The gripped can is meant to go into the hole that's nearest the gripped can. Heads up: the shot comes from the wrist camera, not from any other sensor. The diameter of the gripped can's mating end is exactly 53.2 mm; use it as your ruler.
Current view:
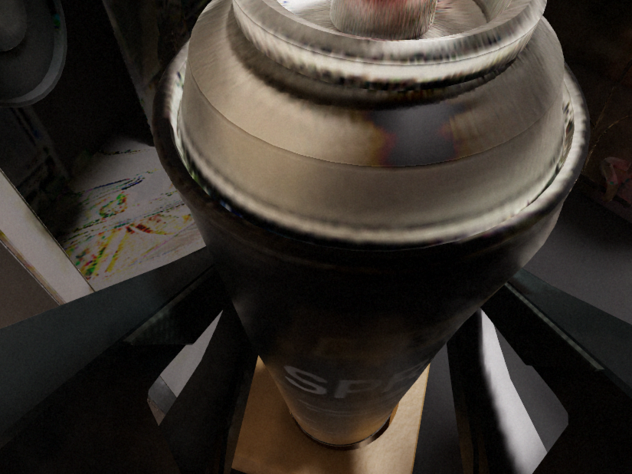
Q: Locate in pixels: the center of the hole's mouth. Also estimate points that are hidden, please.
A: (343, 385)
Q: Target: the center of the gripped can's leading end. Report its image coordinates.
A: (342, 381)
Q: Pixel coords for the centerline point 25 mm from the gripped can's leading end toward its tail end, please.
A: (343, 368)
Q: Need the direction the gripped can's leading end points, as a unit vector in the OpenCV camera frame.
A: [-0.06, 0.55, 0.83]
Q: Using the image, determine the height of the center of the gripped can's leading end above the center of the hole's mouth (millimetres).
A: 2.8
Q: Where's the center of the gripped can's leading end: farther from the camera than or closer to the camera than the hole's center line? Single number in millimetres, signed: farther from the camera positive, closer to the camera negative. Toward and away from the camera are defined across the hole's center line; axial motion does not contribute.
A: 0.8
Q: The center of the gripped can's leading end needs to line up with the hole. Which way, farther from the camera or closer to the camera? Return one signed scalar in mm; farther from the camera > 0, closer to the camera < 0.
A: -0.8
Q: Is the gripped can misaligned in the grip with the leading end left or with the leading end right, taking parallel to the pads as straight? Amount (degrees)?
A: 1 deg left
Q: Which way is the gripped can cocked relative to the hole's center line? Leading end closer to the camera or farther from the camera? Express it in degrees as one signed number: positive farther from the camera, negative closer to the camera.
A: 7
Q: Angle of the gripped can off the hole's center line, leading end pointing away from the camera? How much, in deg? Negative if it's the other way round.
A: 7
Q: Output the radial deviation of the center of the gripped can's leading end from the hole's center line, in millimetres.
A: 1.2
